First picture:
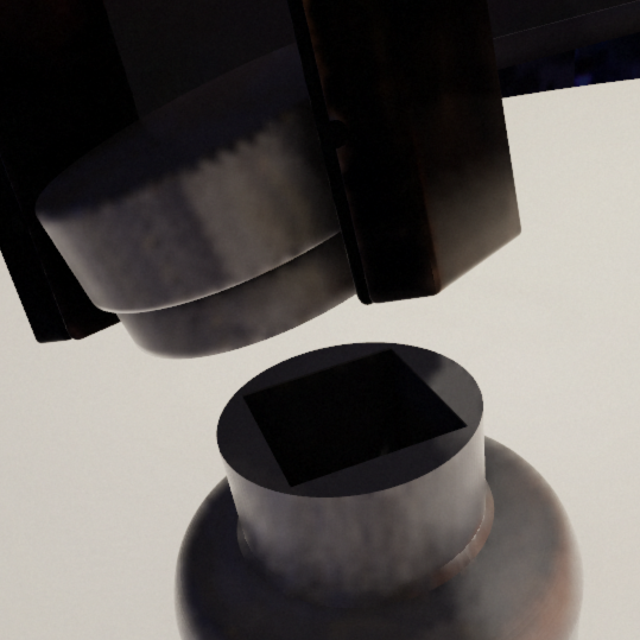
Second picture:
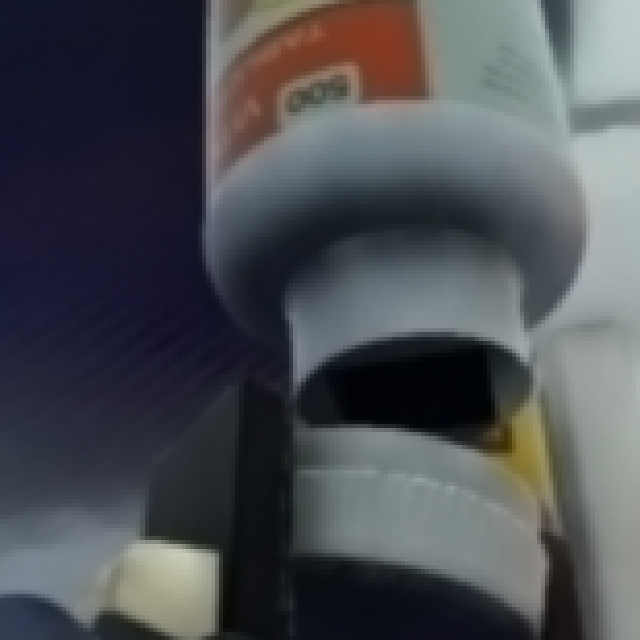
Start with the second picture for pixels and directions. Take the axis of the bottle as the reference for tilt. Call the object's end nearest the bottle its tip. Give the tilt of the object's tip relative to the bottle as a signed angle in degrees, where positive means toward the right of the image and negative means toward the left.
+13°
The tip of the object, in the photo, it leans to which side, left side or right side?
right
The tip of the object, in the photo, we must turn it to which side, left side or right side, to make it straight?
left
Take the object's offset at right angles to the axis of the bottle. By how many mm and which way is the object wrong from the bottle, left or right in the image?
4.1 mm left
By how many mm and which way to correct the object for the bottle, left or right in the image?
4.1 mm right
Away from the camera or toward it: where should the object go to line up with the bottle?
Away from it
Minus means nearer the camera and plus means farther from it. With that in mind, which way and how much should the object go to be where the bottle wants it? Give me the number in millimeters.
+5.6 mm
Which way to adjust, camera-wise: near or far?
Far.
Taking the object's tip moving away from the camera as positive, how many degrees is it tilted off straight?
3°
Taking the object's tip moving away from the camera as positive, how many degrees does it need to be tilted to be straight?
-3°
